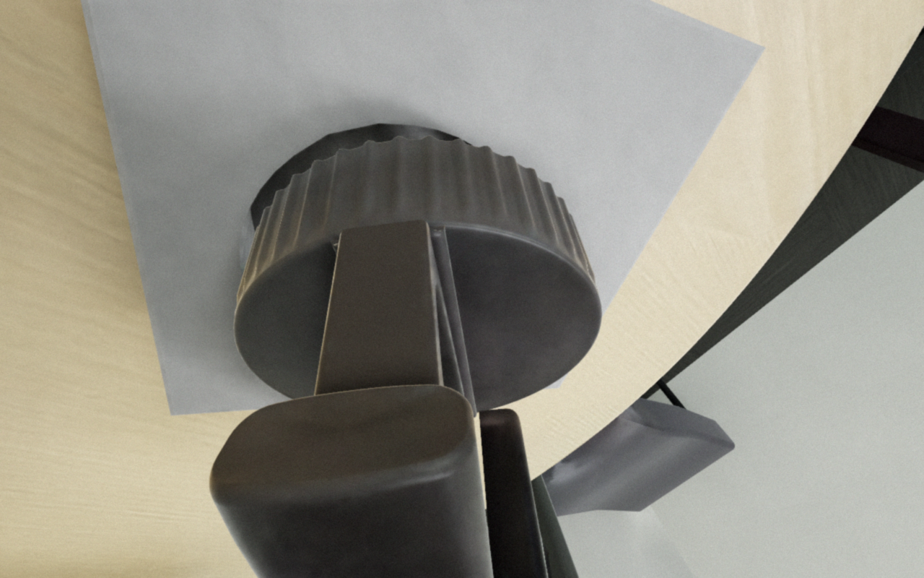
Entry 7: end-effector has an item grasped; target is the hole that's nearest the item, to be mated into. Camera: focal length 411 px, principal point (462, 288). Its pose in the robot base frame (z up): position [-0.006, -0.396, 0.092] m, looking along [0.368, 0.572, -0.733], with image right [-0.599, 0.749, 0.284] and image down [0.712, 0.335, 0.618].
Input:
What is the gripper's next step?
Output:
Swing the item's back end 12 deg to the right and 10 deg toward the viewer, pivoting on its leading end. Shift the item 6 mm to the left and 5 mm away from the viewer. Then guide it straight in.
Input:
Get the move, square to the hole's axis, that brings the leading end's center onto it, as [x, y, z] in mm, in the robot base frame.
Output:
[7.7, 0.4, 0.0]
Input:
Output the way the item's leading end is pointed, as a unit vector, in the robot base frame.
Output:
[-0.27, 0.02, -0.96]
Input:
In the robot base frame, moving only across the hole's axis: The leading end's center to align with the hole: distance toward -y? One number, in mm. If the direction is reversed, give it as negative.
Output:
0
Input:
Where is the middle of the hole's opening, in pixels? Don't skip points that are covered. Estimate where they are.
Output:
(396, 266)
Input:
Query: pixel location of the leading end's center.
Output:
(423, 274)
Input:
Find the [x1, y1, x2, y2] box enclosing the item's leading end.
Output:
[255, 133, 576, 352]
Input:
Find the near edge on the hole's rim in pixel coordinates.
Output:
(347, 127)
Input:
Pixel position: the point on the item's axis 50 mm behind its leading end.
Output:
(436, 528)
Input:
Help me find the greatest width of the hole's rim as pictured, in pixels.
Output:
288 px
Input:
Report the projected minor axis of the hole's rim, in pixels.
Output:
235 px
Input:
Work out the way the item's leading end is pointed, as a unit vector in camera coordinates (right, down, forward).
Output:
[-0.10, -0.78, 0.62]
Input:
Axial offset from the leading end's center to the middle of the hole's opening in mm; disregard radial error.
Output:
13 mm
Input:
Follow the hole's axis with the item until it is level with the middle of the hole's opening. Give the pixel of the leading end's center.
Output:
(411, 242)
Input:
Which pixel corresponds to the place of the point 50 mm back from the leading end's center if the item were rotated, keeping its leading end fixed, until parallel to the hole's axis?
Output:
(502, 493)
